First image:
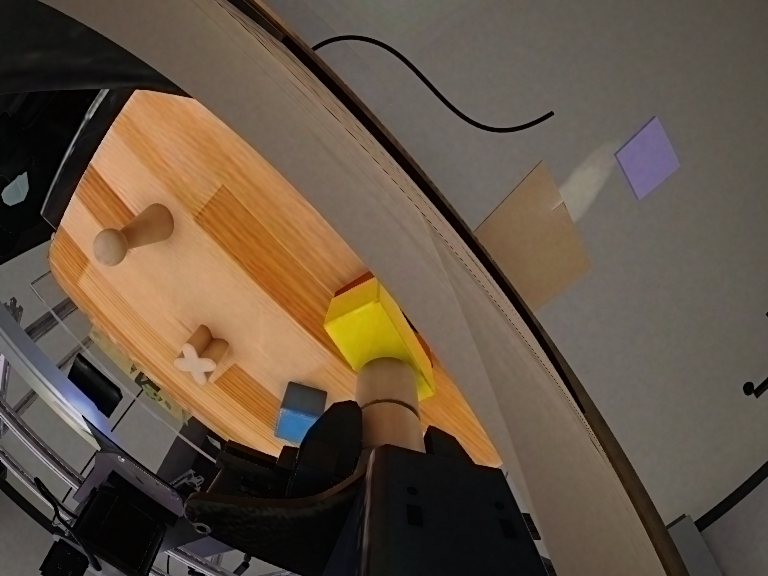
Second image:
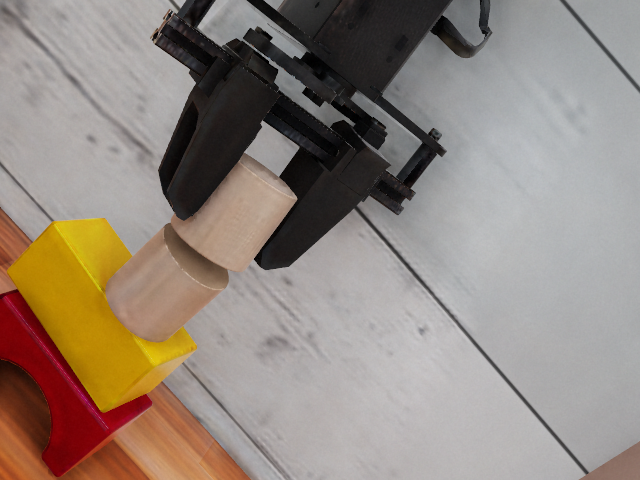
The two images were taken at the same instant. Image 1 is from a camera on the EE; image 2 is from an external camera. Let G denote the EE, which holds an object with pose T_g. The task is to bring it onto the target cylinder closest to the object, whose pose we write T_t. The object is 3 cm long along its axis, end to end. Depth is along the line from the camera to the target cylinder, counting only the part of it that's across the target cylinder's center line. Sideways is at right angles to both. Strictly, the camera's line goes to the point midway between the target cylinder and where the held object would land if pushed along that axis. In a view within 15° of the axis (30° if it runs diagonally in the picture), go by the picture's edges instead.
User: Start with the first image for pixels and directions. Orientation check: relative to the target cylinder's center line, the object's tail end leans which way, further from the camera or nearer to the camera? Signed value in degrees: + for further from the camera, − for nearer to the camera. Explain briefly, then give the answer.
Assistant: Leading end at (386, 432)
10 mm back along its center line: (386, 446)
If it were straight, that would be at (386, 451)
The difference has a component of 4.2 px nearer to the camera
At about 1.67 px/mm, that's 4.2 / 1.67 = 2.5 mm
Its tail end leans asin(2.5 / 10) = 14° that way, so its leading end points further from the camera
=> -14
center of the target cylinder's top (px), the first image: (386, 423)
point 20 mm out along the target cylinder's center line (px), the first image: (386, 460)
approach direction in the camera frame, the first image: [0.00, -0.41, 0.91]
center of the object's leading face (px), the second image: (207, 245)
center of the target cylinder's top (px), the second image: (197, 255)
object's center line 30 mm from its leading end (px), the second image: (261, 170)
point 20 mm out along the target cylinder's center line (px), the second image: (239, 216)
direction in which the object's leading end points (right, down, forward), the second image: [-0.60, 0.79, 0.16]
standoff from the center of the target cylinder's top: 5.2 mm
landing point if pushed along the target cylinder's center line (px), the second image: (197, 255)
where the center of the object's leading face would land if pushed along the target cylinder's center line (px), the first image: (386, 424)
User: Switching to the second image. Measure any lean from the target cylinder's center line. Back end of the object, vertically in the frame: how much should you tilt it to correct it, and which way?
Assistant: 11°, down
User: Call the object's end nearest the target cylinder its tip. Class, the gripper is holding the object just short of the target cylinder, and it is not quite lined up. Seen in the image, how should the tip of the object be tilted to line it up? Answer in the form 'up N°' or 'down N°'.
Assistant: up 11°
